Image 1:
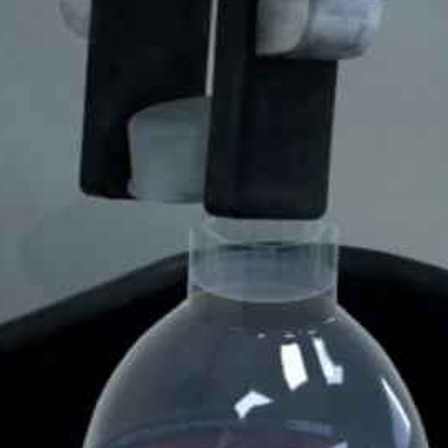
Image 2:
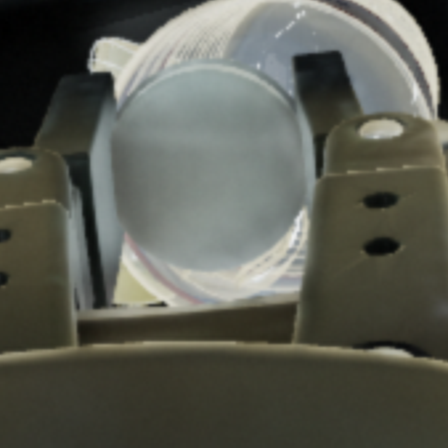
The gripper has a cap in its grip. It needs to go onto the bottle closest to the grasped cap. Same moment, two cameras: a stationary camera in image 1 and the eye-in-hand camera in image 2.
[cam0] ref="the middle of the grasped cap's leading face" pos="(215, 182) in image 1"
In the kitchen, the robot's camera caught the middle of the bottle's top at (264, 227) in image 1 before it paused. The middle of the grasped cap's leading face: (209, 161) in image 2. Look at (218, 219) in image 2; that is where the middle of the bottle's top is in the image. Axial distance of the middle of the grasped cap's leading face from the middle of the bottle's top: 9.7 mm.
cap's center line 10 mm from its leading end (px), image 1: (209, 123)
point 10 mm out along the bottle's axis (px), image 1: (266, 170)
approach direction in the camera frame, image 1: [-0.05, 0.93, 0.36]
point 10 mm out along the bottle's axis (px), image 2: (205, 234)
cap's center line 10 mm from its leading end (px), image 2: (207, 170)
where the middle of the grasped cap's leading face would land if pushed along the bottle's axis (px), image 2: (221, 151)
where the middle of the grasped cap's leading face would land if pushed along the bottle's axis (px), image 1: (214, 237)

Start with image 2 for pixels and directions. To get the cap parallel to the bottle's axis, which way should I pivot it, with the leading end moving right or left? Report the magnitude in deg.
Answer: 9 degrees right

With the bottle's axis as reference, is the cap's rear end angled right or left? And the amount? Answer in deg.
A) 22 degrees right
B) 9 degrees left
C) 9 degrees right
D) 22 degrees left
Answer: C

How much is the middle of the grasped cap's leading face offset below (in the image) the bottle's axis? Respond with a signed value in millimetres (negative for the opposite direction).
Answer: -10.3

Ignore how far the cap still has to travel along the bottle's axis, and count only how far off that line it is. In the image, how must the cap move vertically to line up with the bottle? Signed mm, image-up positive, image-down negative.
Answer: -10.3 mm

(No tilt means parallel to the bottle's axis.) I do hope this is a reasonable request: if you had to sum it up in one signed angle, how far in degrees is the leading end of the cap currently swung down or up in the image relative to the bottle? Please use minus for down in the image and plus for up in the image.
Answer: -3°

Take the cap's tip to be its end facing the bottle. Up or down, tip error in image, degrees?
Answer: Down 3°

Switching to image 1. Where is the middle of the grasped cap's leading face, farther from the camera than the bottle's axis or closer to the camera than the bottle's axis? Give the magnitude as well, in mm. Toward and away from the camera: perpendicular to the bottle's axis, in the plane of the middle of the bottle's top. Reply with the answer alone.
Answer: 6.0 mm closer

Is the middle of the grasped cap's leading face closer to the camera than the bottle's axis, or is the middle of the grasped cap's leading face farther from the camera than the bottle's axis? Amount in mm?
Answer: 6.0 mm closer
